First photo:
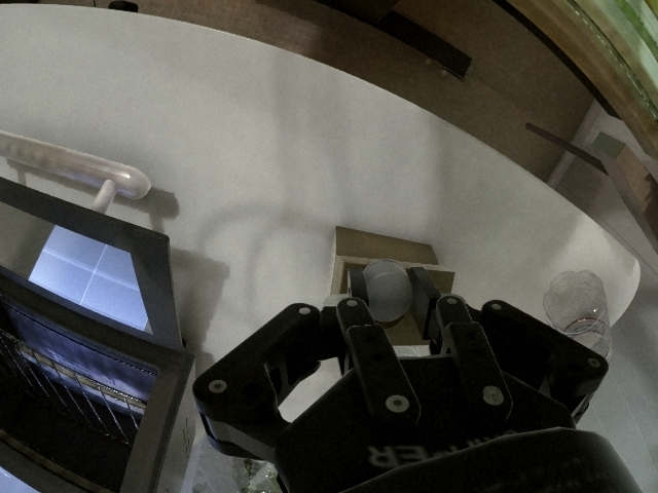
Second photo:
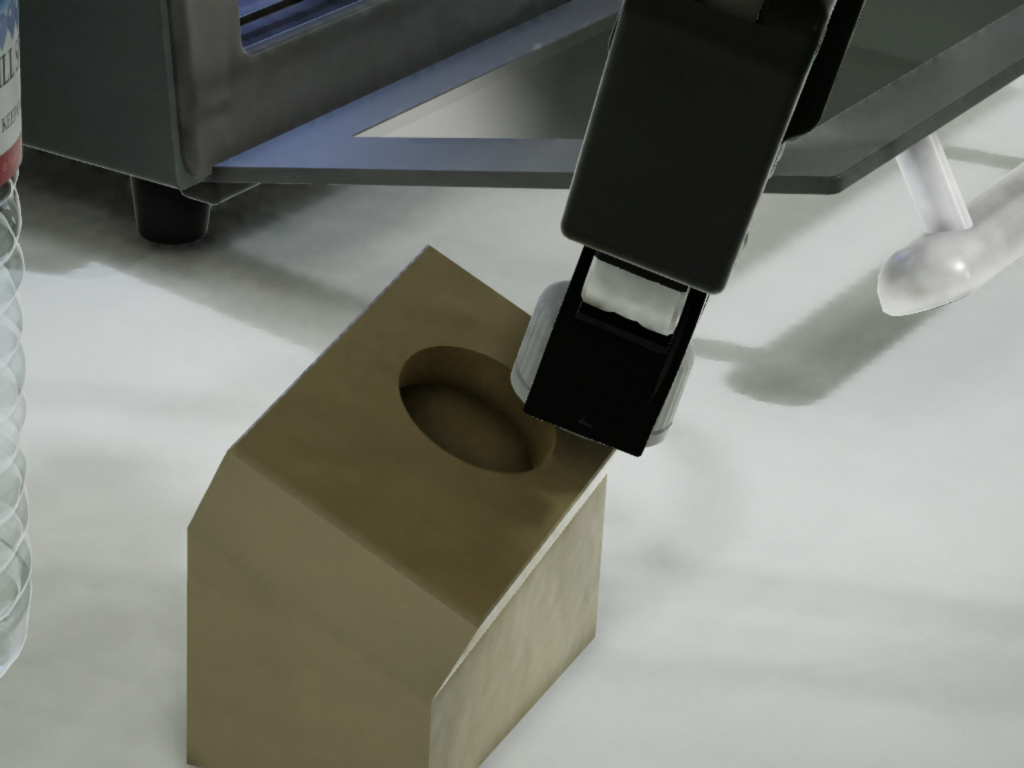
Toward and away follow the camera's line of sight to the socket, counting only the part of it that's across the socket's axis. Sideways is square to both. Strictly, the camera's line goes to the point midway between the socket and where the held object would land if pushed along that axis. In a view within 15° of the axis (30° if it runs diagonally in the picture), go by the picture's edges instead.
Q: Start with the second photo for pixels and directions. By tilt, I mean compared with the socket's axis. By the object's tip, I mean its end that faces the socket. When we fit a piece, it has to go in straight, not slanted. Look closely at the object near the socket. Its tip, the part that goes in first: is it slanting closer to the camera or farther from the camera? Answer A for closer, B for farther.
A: A
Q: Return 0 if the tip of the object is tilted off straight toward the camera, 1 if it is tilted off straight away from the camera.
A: 0
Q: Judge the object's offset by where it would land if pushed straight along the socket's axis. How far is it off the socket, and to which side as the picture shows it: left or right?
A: 16.0 mm to the right
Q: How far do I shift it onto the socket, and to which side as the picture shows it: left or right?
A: 16.0 mm to the left
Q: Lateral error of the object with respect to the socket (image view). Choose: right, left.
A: Right
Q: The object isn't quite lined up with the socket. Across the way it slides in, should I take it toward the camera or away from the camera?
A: toward
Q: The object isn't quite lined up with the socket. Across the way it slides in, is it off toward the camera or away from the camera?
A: away
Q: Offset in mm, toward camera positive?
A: -7.0 mm
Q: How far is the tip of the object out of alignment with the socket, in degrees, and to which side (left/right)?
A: 10 degrees, right
